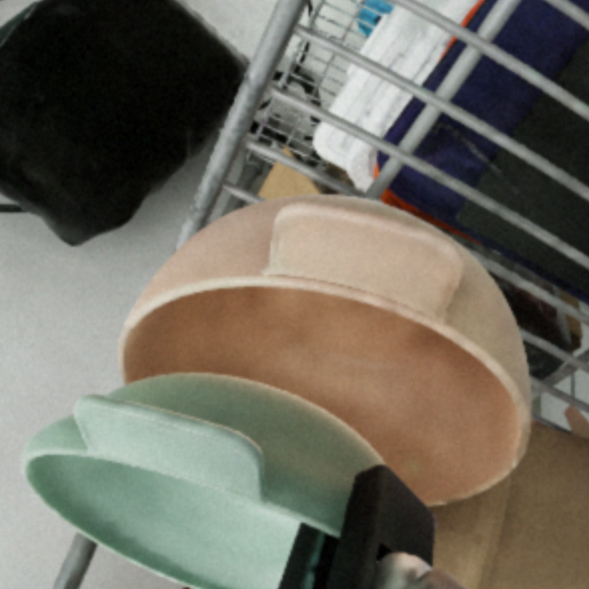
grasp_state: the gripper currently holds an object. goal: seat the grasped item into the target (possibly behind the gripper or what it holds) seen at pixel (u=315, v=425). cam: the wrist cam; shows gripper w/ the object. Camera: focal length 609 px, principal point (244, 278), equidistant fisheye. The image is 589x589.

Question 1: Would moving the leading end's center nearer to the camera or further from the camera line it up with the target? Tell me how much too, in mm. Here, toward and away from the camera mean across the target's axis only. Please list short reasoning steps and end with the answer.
Leading end at (255, 445), target at (315, 425)
Gap along the axis ≈ 3.1 mm
Pushed straight in, it lands at (257, 437)
Its miss has a component of 27.0 px further from the camera
Scale that way ≈ 1.48 px/mm
Offset = 27.0 / 1.48 = 18.2 mm
Final answer: 18.2 mm nearer
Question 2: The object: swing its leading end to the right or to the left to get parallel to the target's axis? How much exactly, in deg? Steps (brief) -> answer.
Leading end at (255, 445)
30 mm back along its center line: (223, 534)
If it were straight, that would be at (224, 534)
The difference has a component of 1.9 px to the left
At about 3.51 px/mm, that's 1.9 / 3.51 = 0.5 mm
Its back end leans asin(0.5 / 30) = 1° that way, so its leading end points to the right
Final answer: 1° left
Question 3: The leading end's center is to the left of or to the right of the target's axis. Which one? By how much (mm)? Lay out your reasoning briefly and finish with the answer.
Leading end at (255, 445), target at (315, 425)
Gap along the axis ≈ 3.1 mm
Pushed straight in, it lands at (257, 437)
Its miss has a component of 51.6 px to the left
Scale that way ≈ 3.38 px/mm
Offset = 51.6 / 3.38 = 15.3 mm
Final answer: 15.3 mm left
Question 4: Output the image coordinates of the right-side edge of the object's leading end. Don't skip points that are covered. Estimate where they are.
(378, 483)
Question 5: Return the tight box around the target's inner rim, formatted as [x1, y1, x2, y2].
[125, 288, 520, 507]
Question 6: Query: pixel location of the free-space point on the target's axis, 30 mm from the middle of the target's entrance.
(287, 523)
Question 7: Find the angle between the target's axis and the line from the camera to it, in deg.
63
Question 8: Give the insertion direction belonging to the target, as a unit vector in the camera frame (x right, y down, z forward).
[0.29, -0.73, 0.62]
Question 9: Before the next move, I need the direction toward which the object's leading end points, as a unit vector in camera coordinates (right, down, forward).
[0.31, -0.72, 0.63]
